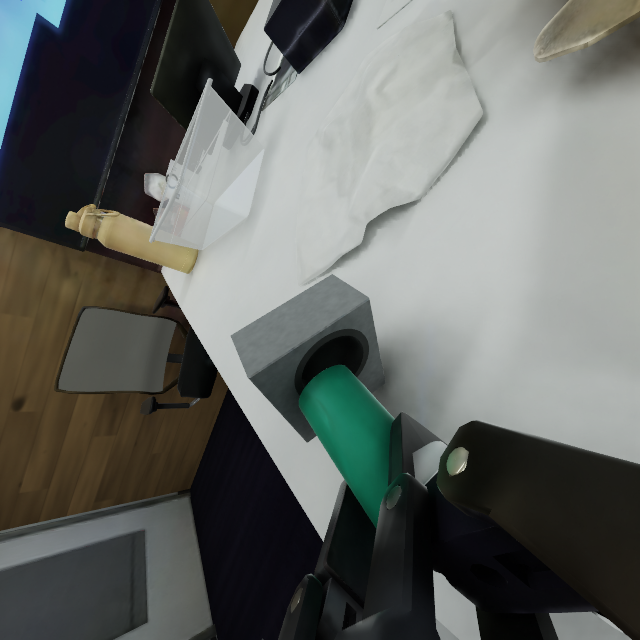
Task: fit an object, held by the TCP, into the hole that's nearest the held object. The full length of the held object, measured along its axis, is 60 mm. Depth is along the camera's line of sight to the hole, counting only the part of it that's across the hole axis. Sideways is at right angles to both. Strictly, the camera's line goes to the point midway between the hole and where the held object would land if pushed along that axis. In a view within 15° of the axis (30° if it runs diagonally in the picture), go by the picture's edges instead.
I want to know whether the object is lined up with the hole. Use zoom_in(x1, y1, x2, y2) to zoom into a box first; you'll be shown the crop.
zoom_in(250, 310, 440, 500)
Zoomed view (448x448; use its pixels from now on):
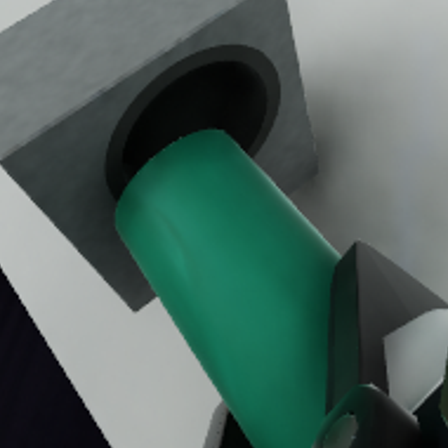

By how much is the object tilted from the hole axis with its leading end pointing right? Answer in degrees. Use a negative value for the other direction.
-1

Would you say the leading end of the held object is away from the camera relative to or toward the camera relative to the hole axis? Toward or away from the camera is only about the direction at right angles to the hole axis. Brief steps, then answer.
Leading end at (175, 182), hole at (199, 134)
Gap along the axis ≈ 2.3 mm
Pushed straight in, it lands at (170, 175)
Its miss has a component of 12.2 px away from the camera
Scale that way ≈ 2.75 px/mm
Offset = 12.2 / 2.75 = 4.4 mm
Final answer: away

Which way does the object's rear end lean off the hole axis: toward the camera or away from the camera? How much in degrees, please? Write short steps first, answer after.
Leading end at (175, 182)
30 mm back along its center line: (271, 306)
If it were straight, that would be at (264, 303)
The difference has a component of 8.7 px away from the camera
At about 2.17 px/mm, that's 8.7 / 2.17 = 4.0 mm
Its rear end leans asin(4.0 / 30) = 8° that way, so its leading end points toward the camera
Final answer: 8° away
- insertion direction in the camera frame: [-0.49, -0.48, 0.72]
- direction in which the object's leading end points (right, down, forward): [-0.55, -0.55, 0.62]
